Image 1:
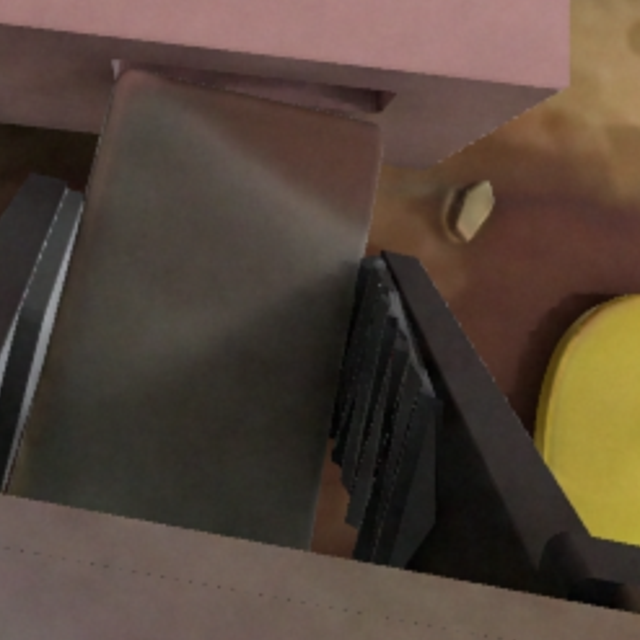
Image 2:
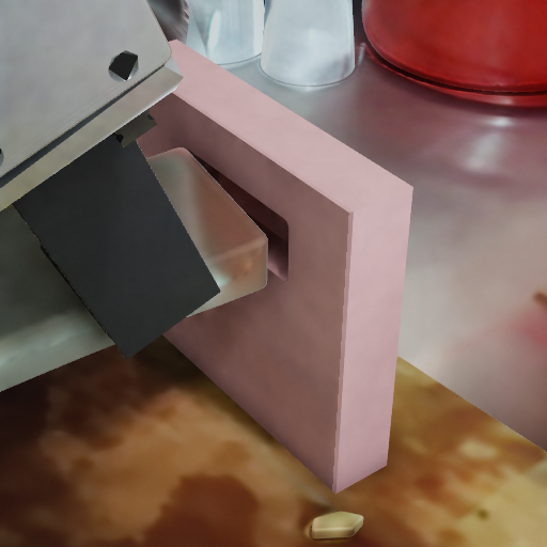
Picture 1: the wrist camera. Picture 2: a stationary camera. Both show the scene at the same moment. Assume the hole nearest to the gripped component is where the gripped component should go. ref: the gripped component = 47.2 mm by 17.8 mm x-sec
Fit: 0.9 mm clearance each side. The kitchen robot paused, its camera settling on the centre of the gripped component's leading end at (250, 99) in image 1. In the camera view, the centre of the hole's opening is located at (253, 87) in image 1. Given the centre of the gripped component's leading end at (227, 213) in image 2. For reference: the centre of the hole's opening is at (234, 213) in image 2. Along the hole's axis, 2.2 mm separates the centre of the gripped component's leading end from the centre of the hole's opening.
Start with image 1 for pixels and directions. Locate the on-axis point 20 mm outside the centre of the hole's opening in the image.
(240, 203)
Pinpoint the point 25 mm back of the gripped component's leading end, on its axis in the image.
(219, 245)
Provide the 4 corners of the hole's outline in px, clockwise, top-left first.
(111, 58), (400, 92), (378, 113), (116, 83)
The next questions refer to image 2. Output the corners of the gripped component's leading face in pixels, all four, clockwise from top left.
(186, 143), (271, 238), (270, 287), (188, 191)
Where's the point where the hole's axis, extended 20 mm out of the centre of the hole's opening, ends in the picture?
(173, 236)
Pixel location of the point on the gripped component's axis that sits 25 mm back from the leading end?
(146, 243)
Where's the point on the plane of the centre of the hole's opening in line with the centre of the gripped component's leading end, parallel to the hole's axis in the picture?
(233, 211)
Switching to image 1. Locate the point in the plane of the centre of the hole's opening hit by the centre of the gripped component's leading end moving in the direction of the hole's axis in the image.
(252, 87)
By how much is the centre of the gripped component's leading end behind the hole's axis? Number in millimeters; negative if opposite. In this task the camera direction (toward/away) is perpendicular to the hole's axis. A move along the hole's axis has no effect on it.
-0.5
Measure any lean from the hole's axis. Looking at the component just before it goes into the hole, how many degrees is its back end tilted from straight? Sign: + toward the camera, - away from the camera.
-3.2°
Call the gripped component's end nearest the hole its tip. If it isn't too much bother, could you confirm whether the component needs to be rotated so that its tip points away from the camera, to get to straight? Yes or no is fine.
Yes
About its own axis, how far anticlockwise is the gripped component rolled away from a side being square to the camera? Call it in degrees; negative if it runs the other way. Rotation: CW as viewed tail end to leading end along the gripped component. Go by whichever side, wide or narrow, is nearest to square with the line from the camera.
-8.6
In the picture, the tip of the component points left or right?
right
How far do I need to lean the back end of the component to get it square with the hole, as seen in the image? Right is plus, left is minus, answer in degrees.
6.0°
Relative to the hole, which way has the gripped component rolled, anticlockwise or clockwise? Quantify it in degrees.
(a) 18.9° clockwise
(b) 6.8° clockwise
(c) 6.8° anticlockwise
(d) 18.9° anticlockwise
b
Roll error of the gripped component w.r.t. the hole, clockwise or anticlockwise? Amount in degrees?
6.8° clockwise
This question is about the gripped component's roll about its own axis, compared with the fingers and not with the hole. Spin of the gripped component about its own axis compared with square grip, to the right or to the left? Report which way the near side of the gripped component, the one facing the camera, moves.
right
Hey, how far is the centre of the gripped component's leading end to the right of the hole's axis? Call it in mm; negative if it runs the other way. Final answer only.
-0.2
